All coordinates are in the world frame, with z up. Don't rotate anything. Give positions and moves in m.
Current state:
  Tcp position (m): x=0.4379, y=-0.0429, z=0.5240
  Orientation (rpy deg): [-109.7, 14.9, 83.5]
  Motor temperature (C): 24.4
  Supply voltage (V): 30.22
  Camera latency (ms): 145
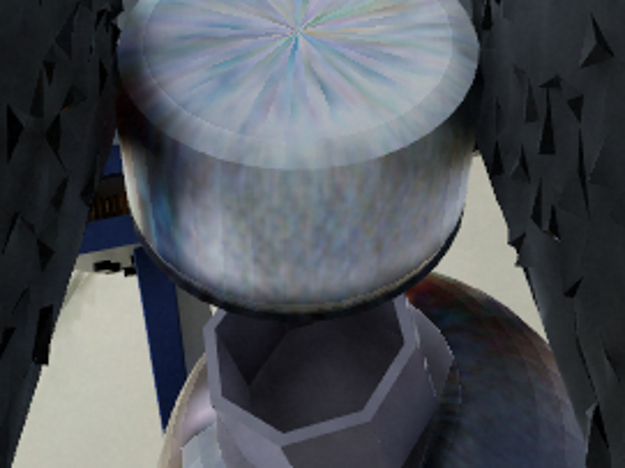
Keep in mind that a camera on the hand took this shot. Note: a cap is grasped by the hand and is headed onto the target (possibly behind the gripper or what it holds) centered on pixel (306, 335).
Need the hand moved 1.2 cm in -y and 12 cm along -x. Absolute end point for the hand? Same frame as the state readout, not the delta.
x=0.3179, y=-0.0549, z=0.5240
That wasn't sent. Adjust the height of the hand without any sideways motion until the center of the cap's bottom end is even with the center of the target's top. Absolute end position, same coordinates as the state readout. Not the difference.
x=0.4379, y=-0.0429, z=0.4934
